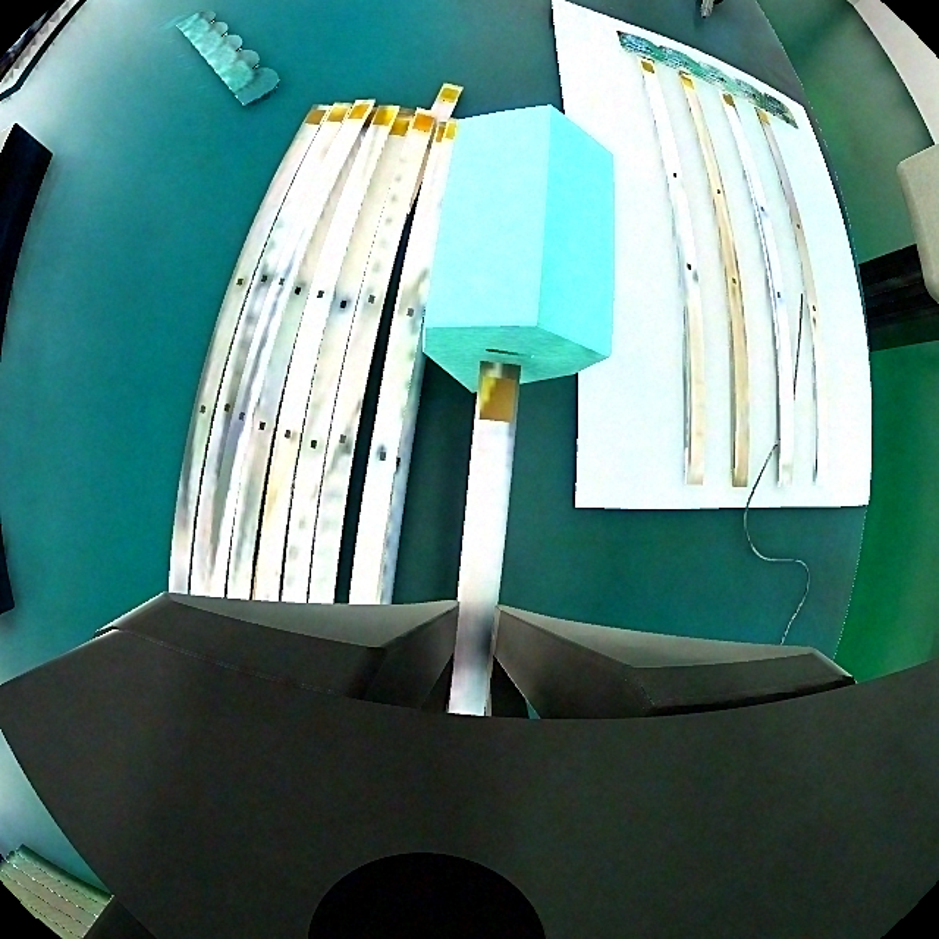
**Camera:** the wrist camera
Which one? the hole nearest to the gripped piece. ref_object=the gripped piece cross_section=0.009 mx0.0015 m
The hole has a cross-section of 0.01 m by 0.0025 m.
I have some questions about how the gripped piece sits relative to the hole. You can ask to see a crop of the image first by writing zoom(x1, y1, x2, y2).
zoom(410, 320, 590, 500)
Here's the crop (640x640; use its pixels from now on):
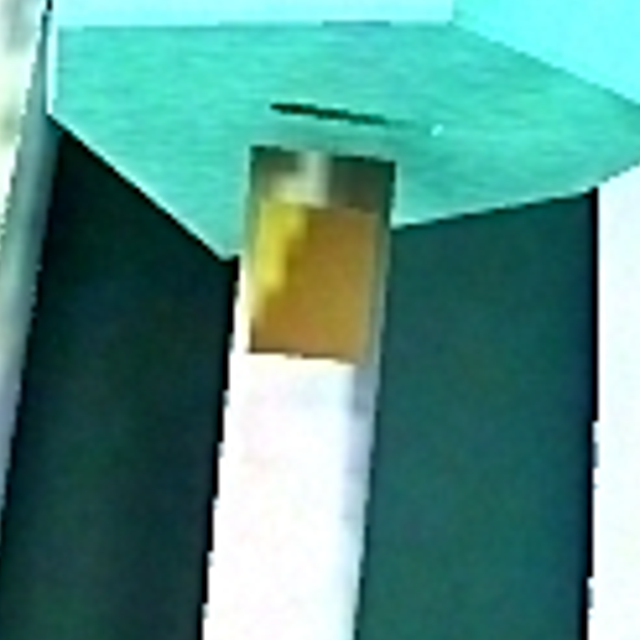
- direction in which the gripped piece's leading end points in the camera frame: [0.10, -1.00, 0.00]
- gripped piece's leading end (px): (323, 155)
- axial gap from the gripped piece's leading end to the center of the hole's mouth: 1.1 mm
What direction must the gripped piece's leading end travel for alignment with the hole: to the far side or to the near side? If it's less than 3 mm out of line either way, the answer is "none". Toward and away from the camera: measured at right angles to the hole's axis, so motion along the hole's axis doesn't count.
near side
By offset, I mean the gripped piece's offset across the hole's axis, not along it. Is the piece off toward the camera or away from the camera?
away from the camera
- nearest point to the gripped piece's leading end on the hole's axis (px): (354, 136)
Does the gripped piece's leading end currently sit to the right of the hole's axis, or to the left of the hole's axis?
left
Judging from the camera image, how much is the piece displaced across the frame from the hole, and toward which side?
1.8 mm toward the left
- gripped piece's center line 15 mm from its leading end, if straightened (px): (297, 392)
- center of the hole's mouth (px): (356, 118)
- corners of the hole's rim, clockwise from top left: (276, 100), (444, 126), (433, 135), (269, 110)
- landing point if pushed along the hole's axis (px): (325, 137)
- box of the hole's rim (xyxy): [269, 100, 444, 135]
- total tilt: 2°
